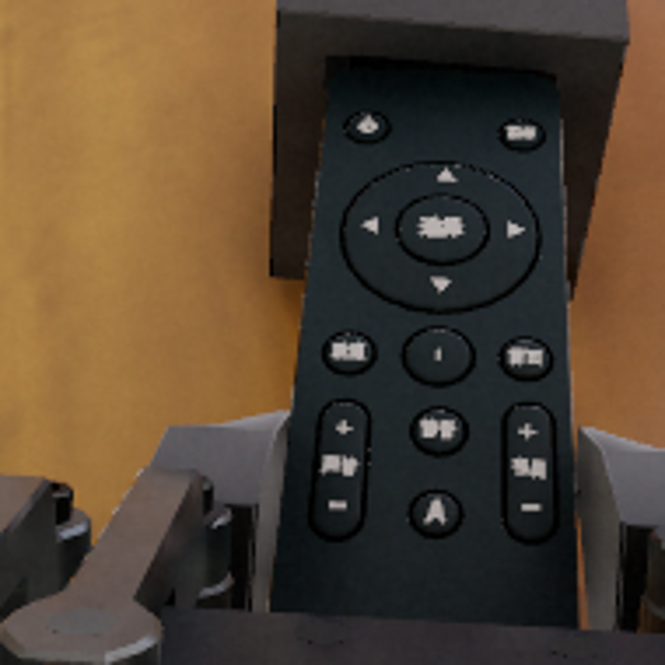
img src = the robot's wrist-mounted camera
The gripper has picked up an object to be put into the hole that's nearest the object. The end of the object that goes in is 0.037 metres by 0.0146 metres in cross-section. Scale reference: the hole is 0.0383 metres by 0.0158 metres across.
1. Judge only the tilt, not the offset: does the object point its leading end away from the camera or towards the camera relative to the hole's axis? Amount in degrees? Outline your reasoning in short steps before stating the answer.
If it were straight, the object would be seen about 46° from end-on
It's seen about 44° from end-on
Its tail end leans 46 - 44 = 2° towards the camera, so its leading end points away from the camera
So: away, 2°

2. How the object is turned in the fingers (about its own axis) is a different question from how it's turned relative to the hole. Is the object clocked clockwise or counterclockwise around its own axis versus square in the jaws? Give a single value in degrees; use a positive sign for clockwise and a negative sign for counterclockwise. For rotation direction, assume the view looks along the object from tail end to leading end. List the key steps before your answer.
Across its leading end, its midline runs from (337, 98) to (550, 106)
Square in the fingers, that would run from (337, 96) to (549, 109)
So it's rolled about 2° counterclockwise
So: -2

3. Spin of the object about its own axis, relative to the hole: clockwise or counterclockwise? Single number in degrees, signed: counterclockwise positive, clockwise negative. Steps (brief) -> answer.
Across its leading end, its midline runs from (337, 98) to (550, 106)
Matched to the hole, that would run from (337, 94) to (549, 111)
So it's rolled about 3° counterclockwise
So: 3

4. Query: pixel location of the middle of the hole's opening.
(439, 96)

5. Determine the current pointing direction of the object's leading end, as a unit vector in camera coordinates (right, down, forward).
[0.03, -0.64, 0.77]

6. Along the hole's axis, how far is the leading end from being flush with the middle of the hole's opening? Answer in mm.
1.1 mm

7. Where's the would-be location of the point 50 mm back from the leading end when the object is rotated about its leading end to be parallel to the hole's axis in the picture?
(431, 357)

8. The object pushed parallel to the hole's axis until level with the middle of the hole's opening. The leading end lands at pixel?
(443, 97)
